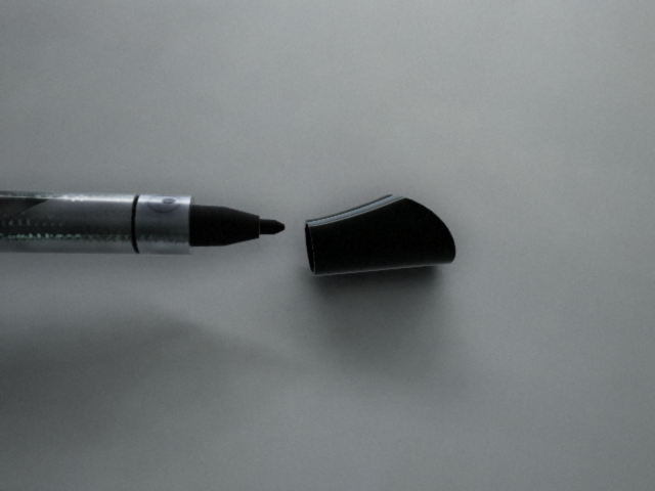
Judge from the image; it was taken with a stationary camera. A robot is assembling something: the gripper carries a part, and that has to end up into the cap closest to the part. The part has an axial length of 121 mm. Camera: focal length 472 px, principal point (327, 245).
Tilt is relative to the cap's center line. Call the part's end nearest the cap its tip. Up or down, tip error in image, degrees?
Down 8°
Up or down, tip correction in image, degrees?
Up 8°
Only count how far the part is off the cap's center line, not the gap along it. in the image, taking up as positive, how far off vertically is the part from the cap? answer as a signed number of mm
+6.4 mm
